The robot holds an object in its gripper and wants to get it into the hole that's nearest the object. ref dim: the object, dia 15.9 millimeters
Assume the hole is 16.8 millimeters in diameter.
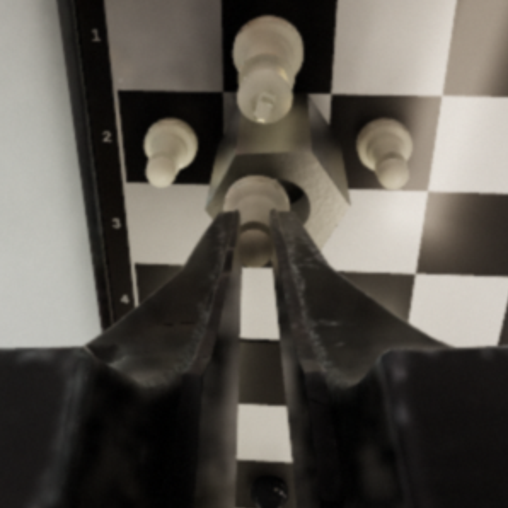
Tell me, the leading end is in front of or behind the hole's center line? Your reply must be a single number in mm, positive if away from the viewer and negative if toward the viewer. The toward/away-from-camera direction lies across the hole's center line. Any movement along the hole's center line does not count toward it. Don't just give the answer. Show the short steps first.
Leading end at [257, 203], hole at [276, 208]
Gap along the axis ≈ 2.7 mm
Pushed straight in, it lands at [257, 197]
Its miss has a component of 9.8 px toward the viewer
Scale that way ≈ 3.42 px/mm
Offset = 9.8 / 3.42 = 2.9 mm
=> -2.9
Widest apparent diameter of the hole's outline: 67 px
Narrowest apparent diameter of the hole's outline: 57 px
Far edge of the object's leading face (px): [255, 230]
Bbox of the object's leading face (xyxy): [225, 174, 289, 230]
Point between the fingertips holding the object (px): [252, 207]
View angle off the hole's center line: 31°
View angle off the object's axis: 30°
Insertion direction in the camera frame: [0.07, -0.46, 0.89]
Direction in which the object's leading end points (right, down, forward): [0.07, -0.44, 0.90]
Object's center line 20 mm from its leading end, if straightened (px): [253, 249]
